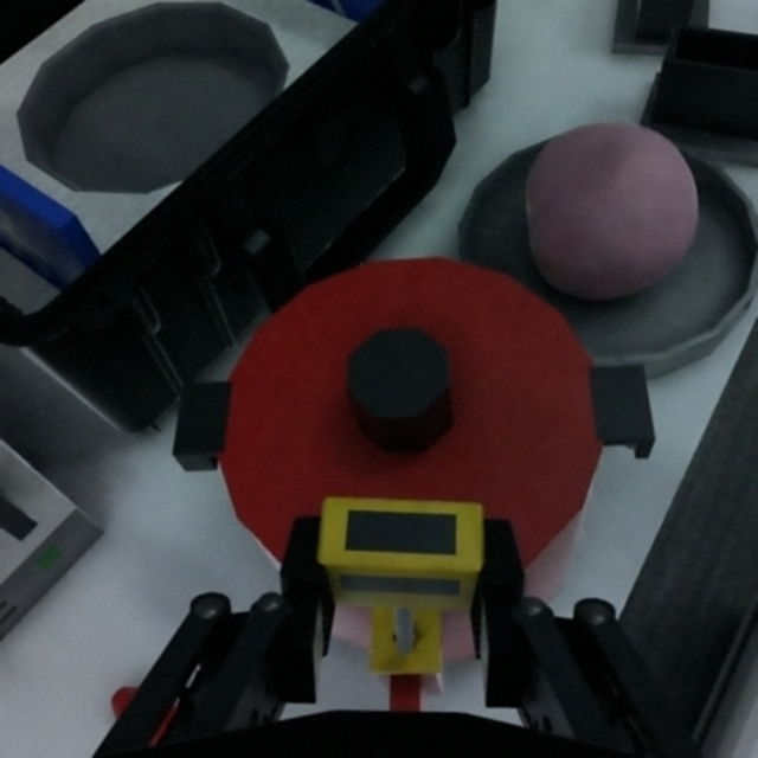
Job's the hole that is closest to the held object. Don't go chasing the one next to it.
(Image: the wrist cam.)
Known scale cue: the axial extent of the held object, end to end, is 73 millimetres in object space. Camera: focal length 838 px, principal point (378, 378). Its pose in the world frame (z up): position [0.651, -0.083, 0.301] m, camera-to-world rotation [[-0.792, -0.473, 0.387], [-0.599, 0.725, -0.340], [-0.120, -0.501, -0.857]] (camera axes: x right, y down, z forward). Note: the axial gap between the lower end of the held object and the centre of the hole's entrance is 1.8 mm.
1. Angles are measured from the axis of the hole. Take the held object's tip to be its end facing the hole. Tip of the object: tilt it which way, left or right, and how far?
5° to the right

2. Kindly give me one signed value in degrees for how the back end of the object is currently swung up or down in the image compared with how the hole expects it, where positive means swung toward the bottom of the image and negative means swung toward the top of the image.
-5°

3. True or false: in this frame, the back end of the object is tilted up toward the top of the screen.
True

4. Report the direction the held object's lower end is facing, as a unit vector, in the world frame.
[0.02, 0.11, -0.99]

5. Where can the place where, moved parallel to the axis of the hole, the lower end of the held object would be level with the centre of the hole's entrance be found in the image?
(405, 654)

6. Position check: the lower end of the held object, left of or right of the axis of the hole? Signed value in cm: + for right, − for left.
0.00

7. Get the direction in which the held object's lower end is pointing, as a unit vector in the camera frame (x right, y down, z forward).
[0.04, 0.57, 0.82]

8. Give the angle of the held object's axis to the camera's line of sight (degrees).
17 degrees

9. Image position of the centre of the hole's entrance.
(405, 635)

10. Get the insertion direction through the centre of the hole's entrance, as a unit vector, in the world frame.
[0.00, 0.00, -1.00]

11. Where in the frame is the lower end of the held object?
(405, 653)

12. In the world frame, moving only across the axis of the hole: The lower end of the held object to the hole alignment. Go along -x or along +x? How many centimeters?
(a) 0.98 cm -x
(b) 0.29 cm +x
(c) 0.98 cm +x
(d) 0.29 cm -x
b

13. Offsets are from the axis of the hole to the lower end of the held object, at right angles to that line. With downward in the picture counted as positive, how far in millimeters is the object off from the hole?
+4.8 mm
